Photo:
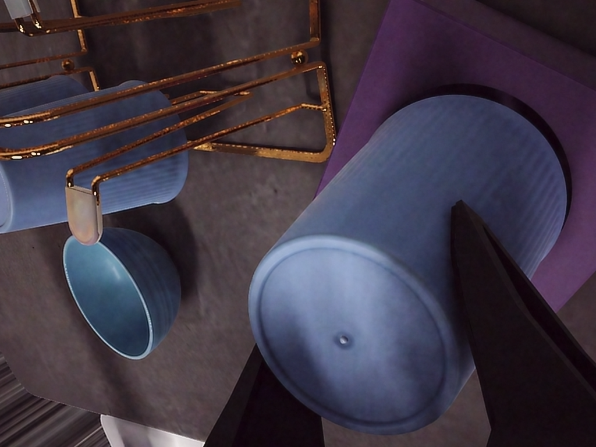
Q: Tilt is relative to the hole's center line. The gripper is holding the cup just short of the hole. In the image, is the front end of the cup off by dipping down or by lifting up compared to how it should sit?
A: down
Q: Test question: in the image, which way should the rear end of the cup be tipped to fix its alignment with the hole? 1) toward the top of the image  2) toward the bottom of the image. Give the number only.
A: 2
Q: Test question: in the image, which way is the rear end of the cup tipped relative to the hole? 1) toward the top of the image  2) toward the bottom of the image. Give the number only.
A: 1
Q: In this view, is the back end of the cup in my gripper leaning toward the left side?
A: No
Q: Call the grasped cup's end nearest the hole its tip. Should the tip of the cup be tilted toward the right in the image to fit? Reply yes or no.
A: yes
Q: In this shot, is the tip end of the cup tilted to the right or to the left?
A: It's tilted to the left.
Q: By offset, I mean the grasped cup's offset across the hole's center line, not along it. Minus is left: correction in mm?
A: -0.7 mm
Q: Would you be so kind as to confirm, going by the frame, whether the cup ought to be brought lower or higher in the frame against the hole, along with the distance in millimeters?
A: Higher, 1.6 mm
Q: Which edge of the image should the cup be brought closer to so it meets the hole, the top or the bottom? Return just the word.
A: top
